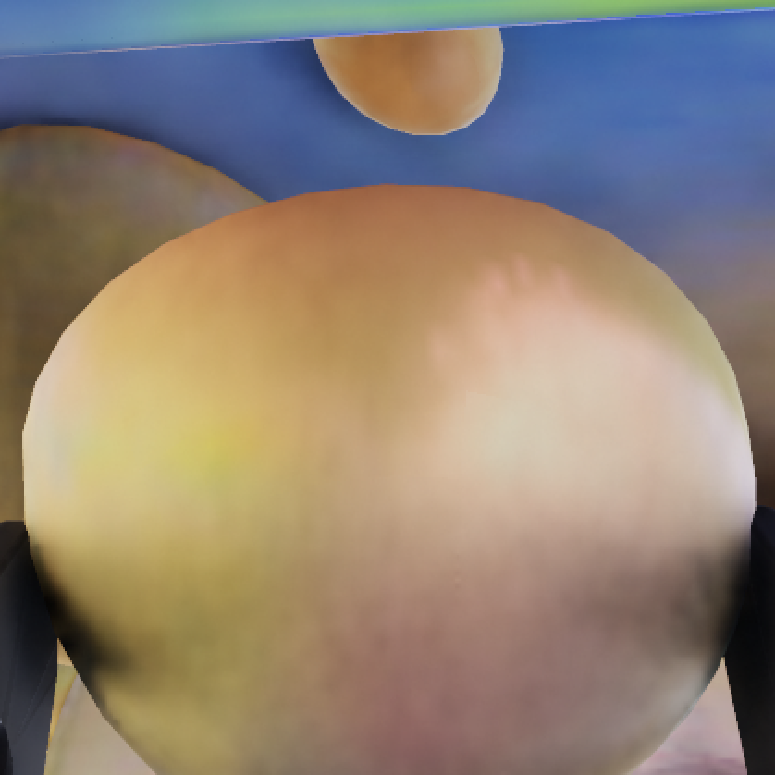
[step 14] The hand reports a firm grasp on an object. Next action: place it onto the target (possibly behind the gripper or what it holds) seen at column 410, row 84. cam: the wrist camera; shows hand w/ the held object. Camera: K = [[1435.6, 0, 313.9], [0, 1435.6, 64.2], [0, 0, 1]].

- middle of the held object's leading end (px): (387, 474)
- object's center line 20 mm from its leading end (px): (398, 703)
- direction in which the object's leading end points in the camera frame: [0.01, -0.51, 0.86]
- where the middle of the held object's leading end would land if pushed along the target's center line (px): (370, 152)

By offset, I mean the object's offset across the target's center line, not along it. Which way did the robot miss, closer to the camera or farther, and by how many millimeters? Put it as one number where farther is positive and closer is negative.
+8.1 mm

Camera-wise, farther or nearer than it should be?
Farther

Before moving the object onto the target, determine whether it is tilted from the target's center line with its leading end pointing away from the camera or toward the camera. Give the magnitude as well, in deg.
away, 5°

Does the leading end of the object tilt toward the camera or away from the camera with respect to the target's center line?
away
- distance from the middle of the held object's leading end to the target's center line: 0.0092 m
